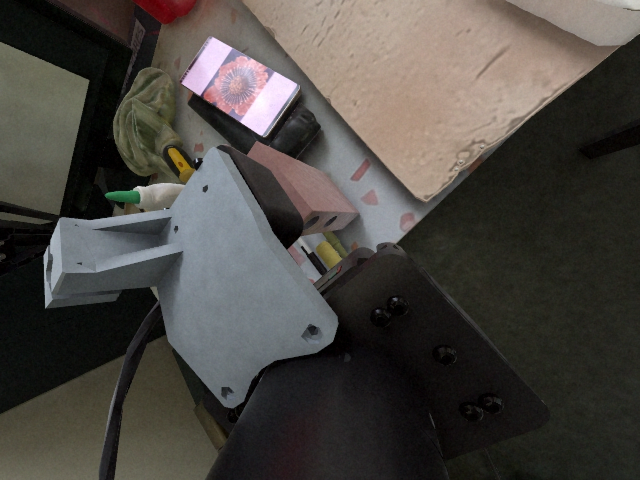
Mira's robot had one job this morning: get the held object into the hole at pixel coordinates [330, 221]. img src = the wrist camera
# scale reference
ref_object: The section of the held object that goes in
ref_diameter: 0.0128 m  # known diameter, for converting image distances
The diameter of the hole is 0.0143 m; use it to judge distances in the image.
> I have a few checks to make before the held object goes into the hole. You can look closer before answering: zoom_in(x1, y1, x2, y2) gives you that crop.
zoom_in(270, 190, 370, 290)
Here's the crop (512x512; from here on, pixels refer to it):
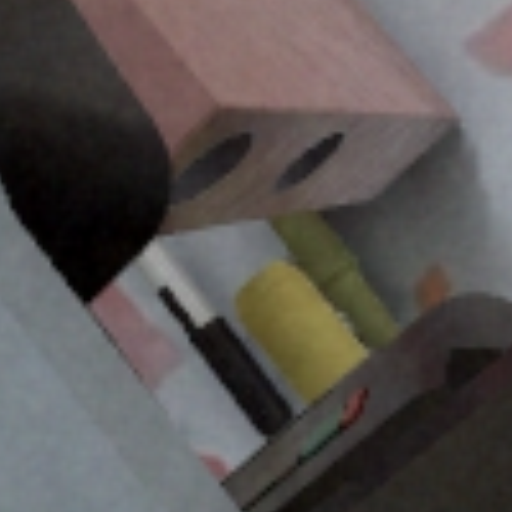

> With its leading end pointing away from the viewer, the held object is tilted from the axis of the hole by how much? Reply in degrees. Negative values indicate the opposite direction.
1

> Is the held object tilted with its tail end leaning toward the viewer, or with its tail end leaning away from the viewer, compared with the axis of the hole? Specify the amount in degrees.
toward, 1°

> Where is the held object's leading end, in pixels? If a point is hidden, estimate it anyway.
(257, 280)

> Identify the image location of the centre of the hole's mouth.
(308, 162)

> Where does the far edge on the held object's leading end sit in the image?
(263, 284)

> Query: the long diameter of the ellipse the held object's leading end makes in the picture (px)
71 px

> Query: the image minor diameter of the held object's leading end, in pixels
14 px

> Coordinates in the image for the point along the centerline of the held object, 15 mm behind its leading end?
(316, 353)

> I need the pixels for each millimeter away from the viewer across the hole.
1.5

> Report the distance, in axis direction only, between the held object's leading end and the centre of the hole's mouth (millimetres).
9.8 mm

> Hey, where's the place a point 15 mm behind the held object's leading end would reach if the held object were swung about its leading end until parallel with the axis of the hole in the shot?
(315, 354)

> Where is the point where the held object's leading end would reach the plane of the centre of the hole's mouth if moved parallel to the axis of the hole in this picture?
(220, 233)
